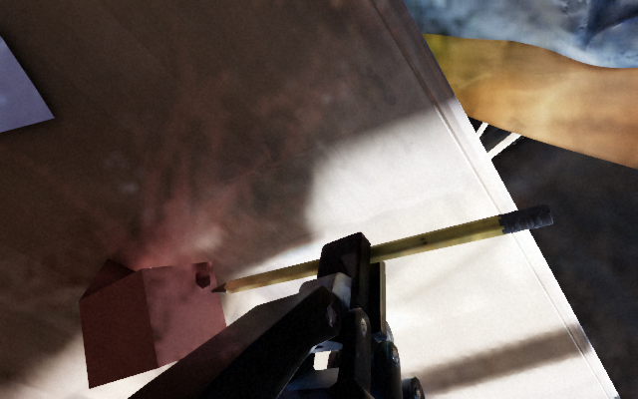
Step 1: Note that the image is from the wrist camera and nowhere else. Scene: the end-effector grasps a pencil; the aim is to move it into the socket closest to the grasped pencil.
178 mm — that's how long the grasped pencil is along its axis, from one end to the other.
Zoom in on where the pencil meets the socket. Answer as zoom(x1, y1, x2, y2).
zoom(150, 240, 250, 340)
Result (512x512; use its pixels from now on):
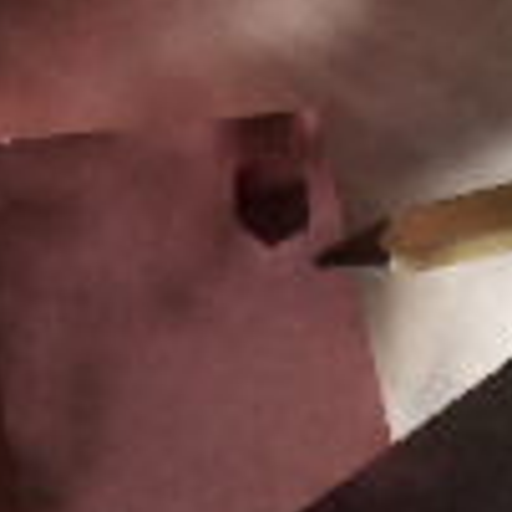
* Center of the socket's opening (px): [272, 199]
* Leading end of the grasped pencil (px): [319, 261]
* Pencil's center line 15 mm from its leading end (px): [401, 242]
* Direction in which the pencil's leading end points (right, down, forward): [-0.81, 0.29, 0.51]
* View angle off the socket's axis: 43°
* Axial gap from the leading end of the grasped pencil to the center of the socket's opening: 2 mm
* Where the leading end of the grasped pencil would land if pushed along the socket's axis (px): [310, 265]
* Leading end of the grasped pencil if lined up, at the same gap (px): [281, 195]
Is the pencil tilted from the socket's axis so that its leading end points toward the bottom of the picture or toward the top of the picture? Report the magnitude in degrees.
6° up
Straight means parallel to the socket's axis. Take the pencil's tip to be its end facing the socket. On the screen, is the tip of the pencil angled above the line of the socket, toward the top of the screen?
Yes
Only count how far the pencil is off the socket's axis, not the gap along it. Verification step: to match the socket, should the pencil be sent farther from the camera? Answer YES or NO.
NO
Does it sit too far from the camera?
Yes.
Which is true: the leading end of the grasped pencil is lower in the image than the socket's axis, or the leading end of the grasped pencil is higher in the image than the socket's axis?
Lower
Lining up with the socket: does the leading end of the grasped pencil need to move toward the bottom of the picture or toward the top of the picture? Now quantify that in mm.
9 mm up
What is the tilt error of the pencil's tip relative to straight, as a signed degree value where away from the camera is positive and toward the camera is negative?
+7°
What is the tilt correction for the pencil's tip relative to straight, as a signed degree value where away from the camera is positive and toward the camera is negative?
-7°
